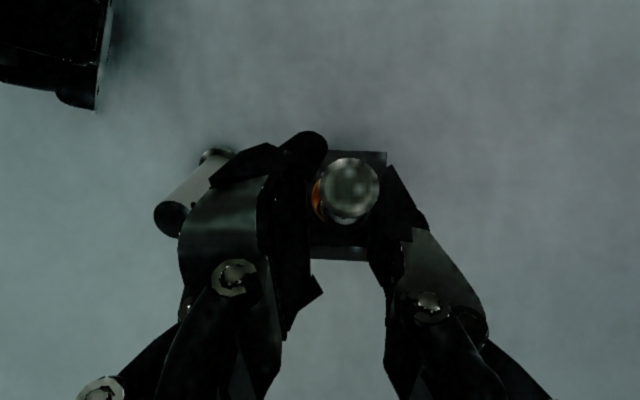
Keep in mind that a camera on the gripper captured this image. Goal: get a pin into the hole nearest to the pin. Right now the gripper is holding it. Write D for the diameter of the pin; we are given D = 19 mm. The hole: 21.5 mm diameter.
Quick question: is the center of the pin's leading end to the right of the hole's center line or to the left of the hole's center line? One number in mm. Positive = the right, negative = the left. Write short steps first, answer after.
Leading end at (345, 206), hole at (340, 197)
Gap along the axis ≈ 3.8 mm
Pushed straight in, it lands at (345, 209)
Its miss has a component of 4.8 px to the right
Scale that way ≈ 2.56 px/mm
Offset = 4.8 / 2.56 = 1.9 mm
=> 1.9
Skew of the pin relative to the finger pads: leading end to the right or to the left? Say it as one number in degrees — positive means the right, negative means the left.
0
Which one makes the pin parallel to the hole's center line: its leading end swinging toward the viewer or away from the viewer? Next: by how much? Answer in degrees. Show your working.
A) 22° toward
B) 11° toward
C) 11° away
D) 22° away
Leading end at (345, 206)
50 mm back along its center line: (347, 193)
If it were straight, that would be at (348, 156)
The difference has a component of 35.9 px toward the viewer
At about 3.64 px/mm, that's 35.9 / 3.64 = 9.9 mm
Its back end leans asin(9.9 / 50) = 11° that way, so its leading end points away from the viewer
=> B
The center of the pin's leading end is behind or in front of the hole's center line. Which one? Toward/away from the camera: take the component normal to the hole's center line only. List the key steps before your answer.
Leading end at (345, 206), hole at (340, 197)
Gap along the axis ≈ 3.8 mm
Pushed straight in, it lands at (345, 209)
Its miss has a component of 11.7 px toward the viewer
Scale that way ≈ 2.46 px/mm
Offset = 11.7 / 2.46 = 4.8 mm
=> In front
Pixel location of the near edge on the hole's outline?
(339, 224)
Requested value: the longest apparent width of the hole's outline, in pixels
55
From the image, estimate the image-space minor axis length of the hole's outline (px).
52
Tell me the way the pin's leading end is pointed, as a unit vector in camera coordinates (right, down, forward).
[0.05, 0.09, 1.00]
